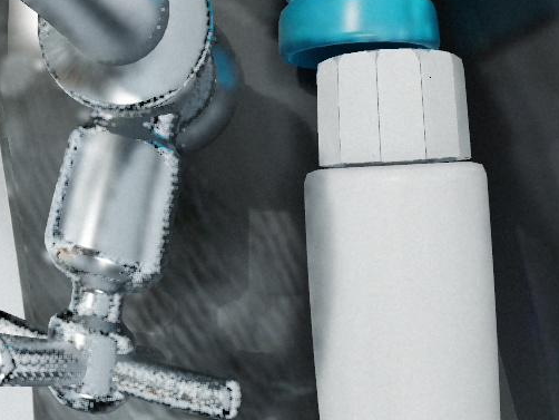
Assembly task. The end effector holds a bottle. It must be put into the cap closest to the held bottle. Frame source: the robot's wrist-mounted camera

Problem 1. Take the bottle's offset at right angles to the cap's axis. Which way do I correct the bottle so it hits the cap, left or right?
left
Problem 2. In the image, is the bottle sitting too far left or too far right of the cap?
Right
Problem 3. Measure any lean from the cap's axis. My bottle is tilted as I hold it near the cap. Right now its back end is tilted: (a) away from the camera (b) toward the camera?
b
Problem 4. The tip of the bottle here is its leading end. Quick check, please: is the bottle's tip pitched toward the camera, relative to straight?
No
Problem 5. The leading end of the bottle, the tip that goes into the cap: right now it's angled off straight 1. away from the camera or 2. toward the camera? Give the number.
1
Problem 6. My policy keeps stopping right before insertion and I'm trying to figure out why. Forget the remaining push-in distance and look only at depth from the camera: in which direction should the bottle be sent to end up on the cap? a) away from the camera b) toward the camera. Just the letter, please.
a
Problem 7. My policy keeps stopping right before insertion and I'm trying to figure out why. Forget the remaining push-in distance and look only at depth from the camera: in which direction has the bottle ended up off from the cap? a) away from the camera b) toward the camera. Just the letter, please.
b
